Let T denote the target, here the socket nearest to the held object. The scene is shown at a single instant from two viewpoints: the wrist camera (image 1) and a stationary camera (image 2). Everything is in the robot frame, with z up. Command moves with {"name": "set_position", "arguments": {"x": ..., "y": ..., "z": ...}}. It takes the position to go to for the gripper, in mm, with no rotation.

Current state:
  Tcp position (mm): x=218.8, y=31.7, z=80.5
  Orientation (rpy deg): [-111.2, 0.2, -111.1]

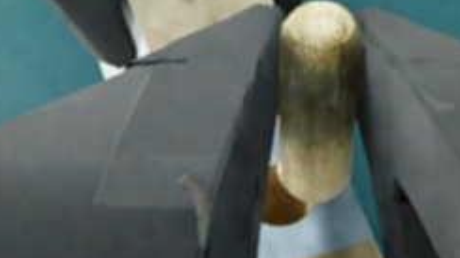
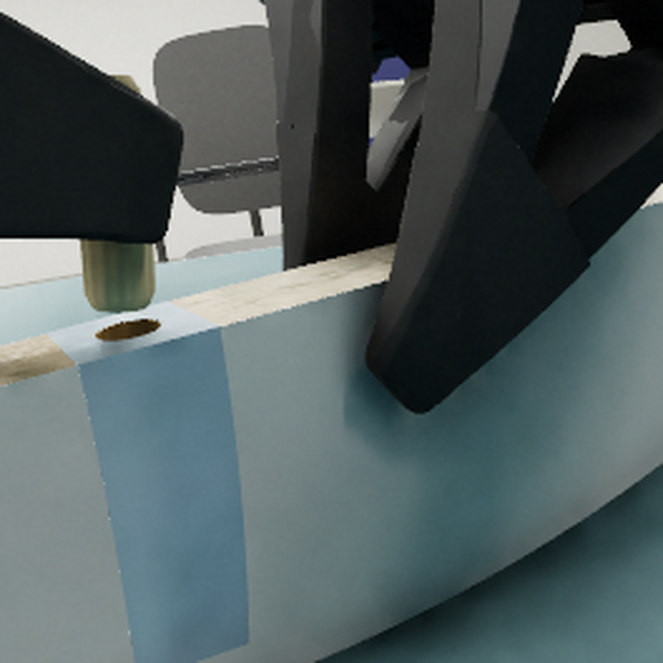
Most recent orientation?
[-111.2, 0.2, -111.1]
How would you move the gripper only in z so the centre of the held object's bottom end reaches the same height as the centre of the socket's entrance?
{"name": "set_position", "arguments": {"x": 218.8, "y": 31.7, "z": 76.7}}
